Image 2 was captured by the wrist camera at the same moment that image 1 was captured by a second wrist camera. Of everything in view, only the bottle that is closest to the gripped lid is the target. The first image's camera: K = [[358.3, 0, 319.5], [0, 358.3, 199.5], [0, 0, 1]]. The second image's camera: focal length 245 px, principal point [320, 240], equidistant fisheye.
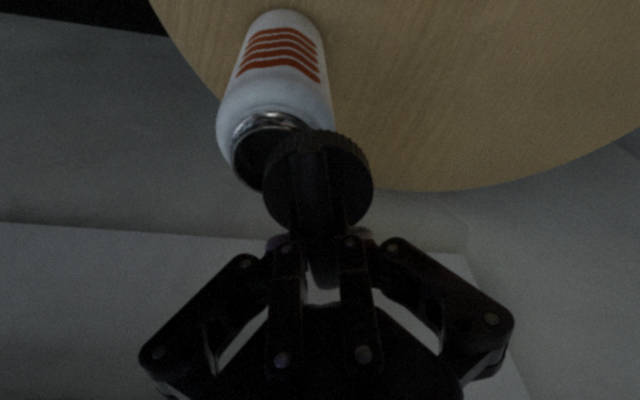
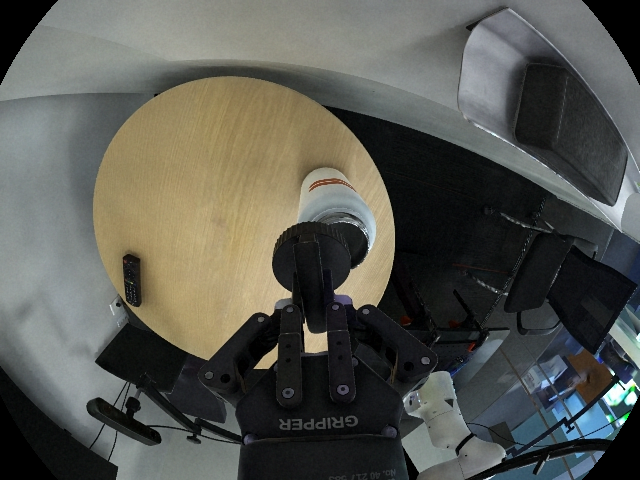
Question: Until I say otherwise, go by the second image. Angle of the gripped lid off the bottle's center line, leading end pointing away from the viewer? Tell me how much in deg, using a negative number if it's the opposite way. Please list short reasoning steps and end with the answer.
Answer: Leading end at [311, 254]
50 mm back along its center line: [312, 291]
If it were straight, that would be at [312, 286]
The difference has a component of 5.5 px away from the viewer
At about 1.07 px/mm, that's 5.5 / 1.07 = 5.1 mm
Its tail end leans asin(5.1 / 50) = 6° that way, so its leading end points toward the viewer
Answer: -6
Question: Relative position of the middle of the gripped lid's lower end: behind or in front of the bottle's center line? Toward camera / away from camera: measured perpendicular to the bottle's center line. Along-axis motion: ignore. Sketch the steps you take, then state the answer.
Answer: The second image: leading end at [311, 254], bottle at [340, 248]
The first image: leading end at [317, 177], bottle at [273, 164]
Let g be the gap along the axis, d the offset away from the second image's camera, and s the offset to the right in the second image
s ≈ -28.6 mm
In the second image it looks -1.3 mm out along the axis: 0.47 g + 0.87 d + 0.11 s = -1.3
In the first image it looks 5.6 mm out along the axis: 0.57 g - 0.77 d + 0.27 s = 5.6
Solving: g = 15.2 mm, d = -6.1 mm
Answer: in front
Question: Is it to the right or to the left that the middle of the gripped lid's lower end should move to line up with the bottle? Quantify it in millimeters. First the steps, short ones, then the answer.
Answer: Leading end at [311, 254], bottle at [340, 248]
Gap along the axis ≈ 15.0 mm
Pushed straight on, it lands at [311, 247]
Its miss has a component of 29.4 px to the left
Scale that way ≈ 1.03 px/mm
Offset = 29.4 / 1.03 = 28.5 mm
Answer: 28.5 mm right
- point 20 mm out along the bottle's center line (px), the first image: [272, 182]
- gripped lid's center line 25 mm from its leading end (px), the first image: [318, 199]
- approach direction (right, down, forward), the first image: [-0.04, -0.65, 0.76]
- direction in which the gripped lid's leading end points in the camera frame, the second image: [-0.06, -0.52, 0.86]
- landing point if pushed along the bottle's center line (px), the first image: [316, 164]
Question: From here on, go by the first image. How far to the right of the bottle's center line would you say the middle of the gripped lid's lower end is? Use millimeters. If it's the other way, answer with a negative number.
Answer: 29.2
